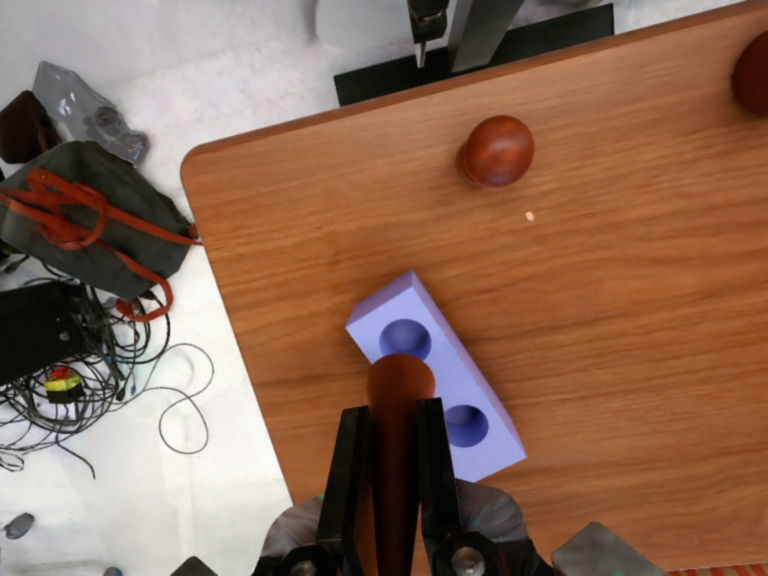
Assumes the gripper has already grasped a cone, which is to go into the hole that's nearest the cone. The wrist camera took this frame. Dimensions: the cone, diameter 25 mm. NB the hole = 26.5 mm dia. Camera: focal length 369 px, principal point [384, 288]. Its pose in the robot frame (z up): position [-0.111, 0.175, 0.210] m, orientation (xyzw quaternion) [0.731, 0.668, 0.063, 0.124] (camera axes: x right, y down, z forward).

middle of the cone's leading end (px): [399, 385]
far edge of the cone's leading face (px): [398, 416]
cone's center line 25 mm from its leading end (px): [398, 432]
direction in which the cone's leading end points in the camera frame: [0.06, -0.28, 0.96]
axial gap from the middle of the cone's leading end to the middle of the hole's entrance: 56.6 mm
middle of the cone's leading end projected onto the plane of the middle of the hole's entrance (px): [403, 326]
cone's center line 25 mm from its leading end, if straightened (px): [397, 430]
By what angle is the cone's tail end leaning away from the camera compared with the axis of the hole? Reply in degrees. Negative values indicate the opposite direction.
0.9
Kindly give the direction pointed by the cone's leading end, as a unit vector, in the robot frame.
[-0.02, -0.01, -1.00]
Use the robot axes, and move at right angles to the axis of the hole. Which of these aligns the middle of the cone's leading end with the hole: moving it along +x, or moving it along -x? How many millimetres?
9.1 mm +x
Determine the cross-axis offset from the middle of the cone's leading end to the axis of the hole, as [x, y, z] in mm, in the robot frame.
[9.1, 0.0, 0.0]
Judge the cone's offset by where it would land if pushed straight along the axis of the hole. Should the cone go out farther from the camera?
Yes
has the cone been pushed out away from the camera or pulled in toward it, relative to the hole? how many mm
pulled in toward the camera, 9.1 mm
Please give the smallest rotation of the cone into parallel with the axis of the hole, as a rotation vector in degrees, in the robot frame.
[1, -1, 0]
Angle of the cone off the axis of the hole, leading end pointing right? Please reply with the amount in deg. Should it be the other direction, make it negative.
-0.8
